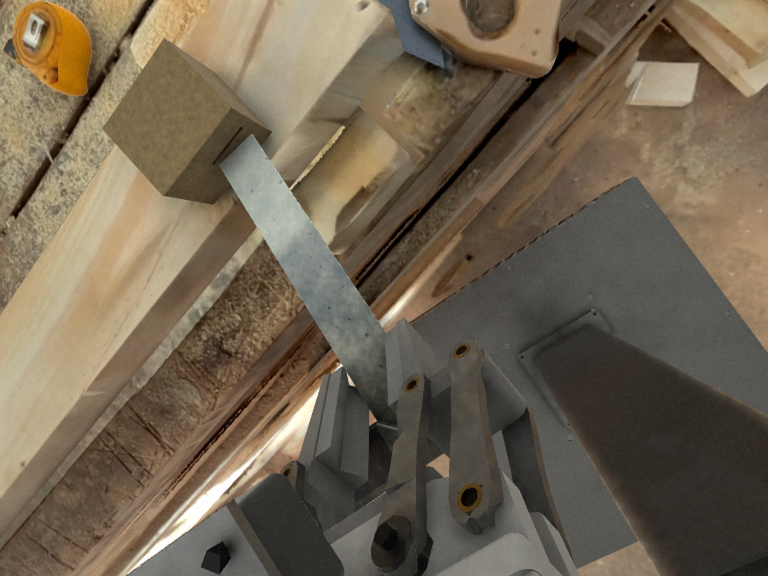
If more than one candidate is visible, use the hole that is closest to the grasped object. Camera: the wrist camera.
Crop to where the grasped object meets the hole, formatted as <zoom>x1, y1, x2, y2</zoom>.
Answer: <zoom>180, 90, 380, 290</zoom>
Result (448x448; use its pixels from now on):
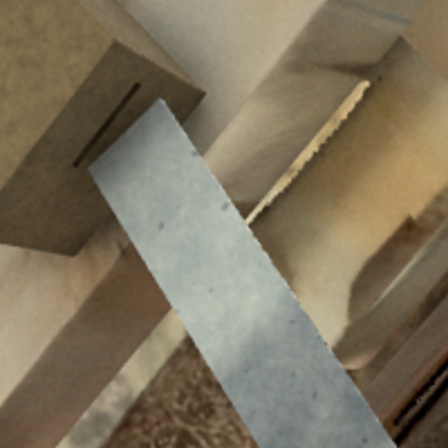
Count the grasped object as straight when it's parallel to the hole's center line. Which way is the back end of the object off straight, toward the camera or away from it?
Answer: Toward the camera, by 11°.
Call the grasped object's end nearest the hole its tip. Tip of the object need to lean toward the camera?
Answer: Yes
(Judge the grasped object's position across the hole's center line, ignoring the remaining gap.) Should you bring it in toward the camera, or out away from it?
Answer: In toward the camera
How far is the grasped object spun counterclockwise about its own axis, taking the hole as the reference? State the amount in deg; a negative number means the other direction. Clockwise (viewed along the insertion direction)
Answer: -3
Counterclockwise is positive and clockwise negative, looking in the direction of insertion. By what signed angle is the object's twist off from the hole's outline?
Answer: -3°
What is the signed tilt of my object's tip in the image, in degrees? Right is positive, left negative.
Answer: 9°
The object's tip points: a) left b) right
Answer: b
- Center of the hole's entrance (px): (105,125)
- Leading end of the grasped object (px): (124,135)
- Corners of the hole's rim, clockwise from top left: (136,81), (141,84), (76,168), (70,166)
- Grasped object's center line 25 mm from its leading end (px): (168,202)
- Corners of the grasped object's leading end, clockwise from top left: (87,168), (159,98), (163,100), (91,171)
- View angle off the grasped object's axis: 47 degrees
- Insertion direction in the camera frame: [-0.69, -0.72, 0.10]
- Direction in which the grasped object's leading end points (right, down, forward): [-0.55, -0.79, 0.28]
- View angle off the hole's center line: 56 degrees
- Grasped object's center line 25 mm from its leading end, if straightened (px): (187,200)
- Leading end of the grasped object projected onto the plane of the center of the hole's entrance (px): (117,127)
